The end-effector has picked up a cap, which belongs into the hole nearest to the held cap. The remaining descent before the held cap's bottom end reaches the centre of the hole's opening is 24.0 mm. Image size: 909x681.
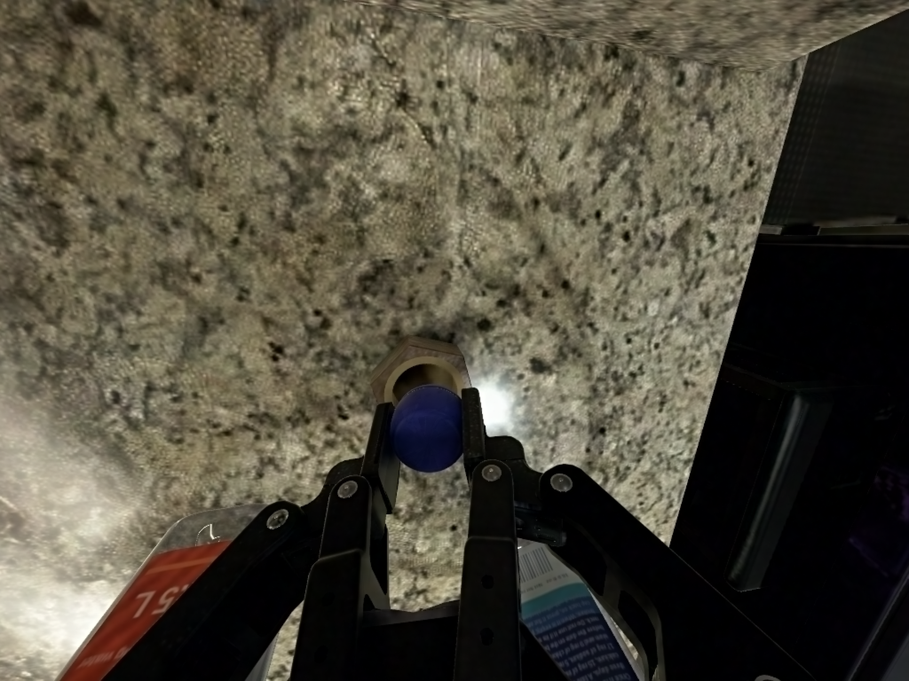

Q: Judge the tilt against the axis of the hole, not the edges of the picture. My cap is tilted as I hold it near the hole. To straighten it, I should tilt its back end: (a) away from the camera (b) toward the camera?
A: a

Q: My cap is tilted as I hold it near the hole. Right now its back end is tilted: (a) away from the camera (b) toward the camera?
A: b

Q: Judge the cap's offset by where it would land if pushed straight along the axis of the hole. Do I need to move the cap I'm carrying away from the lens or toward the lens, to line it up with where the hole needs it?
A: I need to move it away from the lens.

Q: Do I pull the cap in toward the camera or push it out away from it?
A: Push it out away from the camera, 1 mm.

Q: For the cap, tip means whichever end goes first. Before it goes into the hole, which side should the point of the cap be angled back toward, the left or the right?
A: It should be angled back toward the left.

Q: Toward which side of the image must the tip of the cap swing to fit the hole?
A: Left

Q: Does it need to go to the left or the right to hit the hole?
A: left

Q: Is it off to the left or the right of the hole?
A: right

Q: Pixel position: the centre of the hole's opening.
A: [425, 394]

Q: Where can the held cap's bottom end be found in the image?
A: [432, 415]

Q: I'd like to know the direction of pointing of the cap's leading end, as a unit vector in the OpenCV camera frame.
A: [0.00, -0.26, 0.97]

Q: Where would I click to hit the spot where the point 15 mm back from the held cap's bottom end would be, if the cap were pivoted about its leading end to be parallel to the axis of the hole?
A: [436, 434]

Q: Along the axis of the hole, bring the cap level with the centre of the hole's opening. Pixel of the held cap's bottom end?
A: [426, 391]
